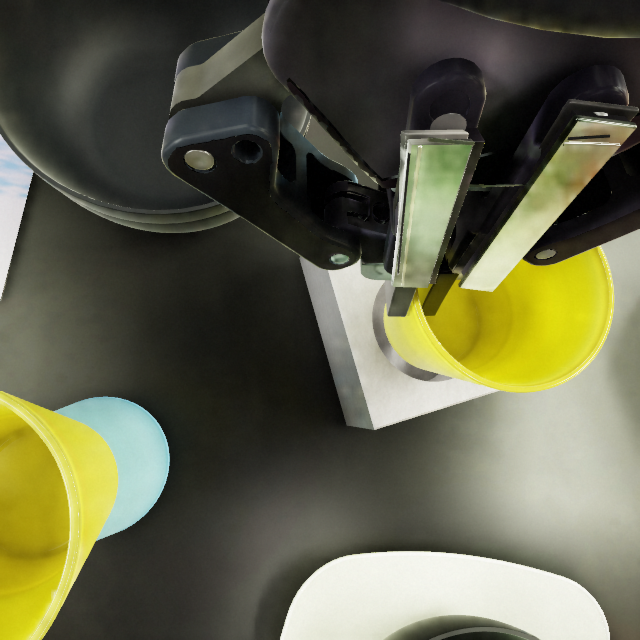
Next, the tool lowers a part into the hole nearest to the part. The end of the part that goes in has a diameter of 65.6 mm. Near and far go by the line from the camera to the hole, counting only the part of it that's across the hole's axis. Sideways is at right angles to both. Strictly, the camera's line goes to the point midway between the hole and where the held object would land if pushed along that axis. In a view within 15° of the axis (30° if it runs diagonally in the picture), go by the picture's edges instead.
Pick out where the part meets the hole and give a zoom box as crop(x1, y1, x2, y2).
crop(310, 180, 590, 460)
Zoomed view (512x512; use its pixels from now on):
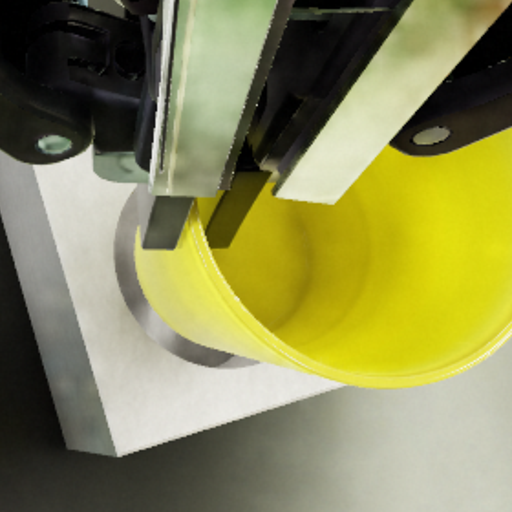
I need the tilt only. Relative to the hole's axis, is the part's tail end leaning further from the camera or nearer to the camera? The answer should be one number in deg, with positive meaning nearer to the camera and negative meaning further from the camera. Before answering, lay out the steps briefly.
If it were straight, the part would be seen about 26° from end-on
It's seen about 23° from end-on
Its tail end leans 26 - 23 = 3° nearer to the camera, so its leading end points further from the camera
So: 3
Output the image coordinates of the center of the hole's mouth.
[220, 257]
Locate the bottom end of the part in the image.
[223, 257]
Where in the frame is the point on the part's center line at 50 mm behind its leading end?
[300, 222]
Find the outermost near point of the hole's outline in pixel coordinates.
[125, 301]
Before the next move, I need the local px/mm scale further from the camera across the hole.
3.1
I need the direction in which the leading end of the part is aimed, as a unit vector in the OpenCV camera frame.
[-0.12, 0.17, 0.98]
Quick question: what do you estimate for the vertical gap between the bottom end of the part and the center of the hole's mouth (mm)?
2.0 mm
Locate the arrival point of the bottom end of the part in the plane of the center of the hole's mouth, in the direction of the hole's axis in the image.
[220, 258]
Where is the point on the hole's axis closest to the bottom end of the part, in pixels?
[223, 256]
